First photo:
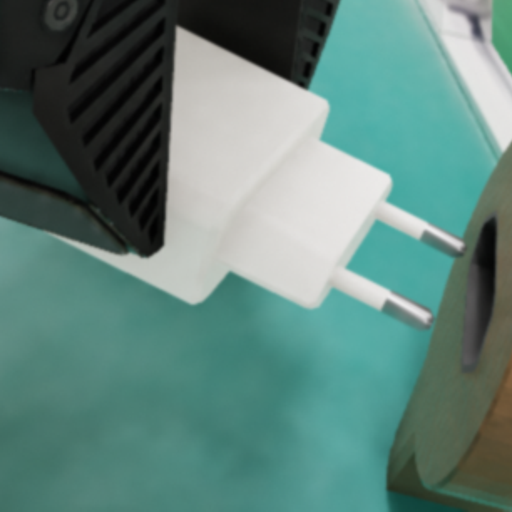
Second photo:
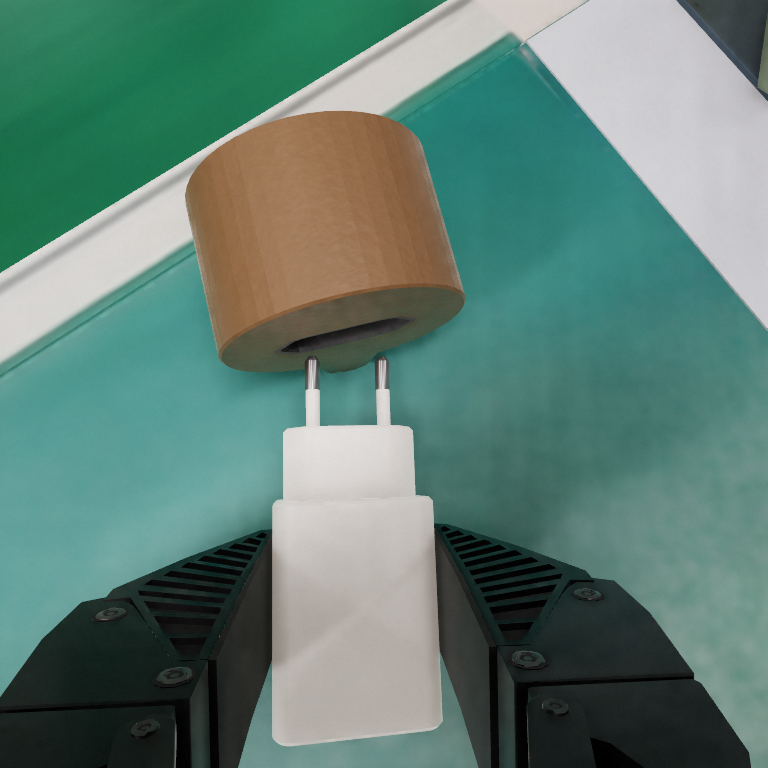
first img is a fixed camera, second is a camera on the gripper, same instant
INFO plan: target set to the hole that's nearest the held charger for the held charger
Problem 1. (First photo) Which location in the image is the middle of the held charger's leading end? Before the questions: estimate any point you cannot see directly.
(449, 285)
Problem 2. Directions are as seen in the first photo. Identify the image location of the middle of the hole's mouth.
(480, 285)
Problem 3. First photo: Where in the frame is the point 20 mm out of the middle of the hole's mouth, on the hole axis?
(376, 251)
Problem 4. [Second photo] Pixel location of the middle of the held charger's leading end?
(347, 356)
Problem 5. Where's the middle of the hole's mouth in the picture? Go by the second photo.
(345, 335)
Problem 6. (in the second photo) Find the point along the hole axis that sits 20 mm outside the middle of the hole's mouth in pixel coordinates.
(363, 409)
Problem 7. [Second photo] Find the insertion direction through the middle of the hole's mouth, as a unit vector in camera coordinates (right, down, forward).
[-0.25, -0.96, 0.15]
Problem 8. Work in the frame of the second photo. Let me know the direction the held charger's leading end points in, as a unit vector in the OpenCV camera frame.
[-0.03, -0.99, 0.17]
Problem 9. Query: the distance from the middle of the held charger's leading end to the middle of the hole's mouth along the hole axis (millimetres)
5 mm
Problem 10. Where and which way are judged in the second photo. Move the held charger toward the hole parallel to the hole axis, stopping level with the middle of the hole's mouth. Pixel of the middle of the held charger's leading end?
(343, 339)
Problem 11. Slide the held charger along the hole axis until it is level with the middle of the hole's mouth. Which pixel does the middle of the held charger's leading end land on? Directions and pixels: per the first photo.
(474, 293)
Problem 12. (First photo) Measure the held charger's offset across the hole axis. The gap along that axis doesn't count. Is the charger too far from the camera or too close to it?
Too far from the camera, by 2 mm.
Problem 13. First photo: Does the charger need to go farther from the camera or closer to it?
Closer to the camera, by 2 mm.
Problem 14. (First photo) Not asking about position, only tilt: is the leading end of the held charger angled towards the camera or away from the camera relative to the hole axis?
Towards
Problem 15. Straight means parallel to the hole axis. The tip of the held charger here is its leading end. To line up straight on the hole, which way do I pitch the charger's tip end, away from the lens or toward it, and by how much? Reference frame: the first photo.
Away from the lens, 10°
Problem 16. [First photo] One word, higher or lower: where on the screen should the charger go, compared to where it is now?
higher
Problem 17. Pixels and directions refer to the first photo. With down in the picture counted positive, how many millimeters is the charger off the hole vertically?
2 mm
